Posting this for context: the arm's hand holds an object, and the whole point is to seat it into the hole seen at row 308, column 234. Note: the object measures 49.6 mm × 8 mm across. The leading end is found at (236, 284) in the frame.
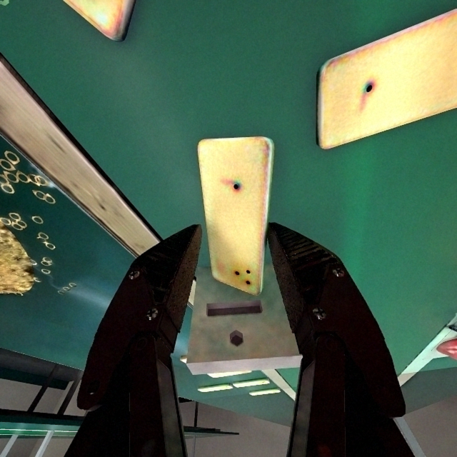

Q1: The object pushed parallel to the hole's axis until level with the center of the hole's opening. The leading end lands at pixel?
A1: (236, 298)
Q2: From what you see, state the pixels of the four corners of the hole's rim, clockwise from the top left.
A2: (206, 303), (260, 300), (263, 312), (205, 316)
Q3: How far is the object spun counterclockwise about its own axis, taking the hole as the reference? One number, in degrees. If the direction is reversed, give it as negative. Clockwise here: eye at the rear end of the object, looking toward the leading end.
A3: -31.6
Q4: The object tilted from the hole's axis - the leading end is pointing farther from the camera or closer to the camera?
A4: Closer
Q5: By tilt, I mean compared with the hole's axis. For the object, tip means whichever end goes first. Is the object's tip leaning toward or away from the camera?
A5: It's leaning toward the camera.
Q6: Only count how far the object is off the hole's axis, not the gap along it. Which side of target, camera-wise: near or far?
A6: Far.
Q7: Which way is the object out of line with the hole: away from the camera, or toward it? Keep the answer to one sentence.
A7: It is out of line away from the camera.
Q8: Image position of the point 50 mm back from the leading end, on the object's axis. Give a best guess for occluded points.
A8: (234, 240)
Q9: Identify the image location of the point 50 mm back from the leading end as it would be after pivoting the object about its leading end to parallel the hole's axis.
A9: (235, 246)
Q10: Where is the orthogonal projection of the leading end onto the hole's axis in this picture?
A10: (233, 294)
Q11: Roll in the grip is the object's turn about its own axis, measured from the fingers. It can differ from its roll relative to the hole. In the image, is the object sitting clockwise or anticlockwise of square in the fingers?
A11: clockwise
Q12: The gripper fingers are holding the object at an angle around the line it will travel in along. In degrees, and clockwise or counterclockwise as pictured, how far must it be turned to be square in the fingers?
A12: 27.6 degrees, counterclockwise
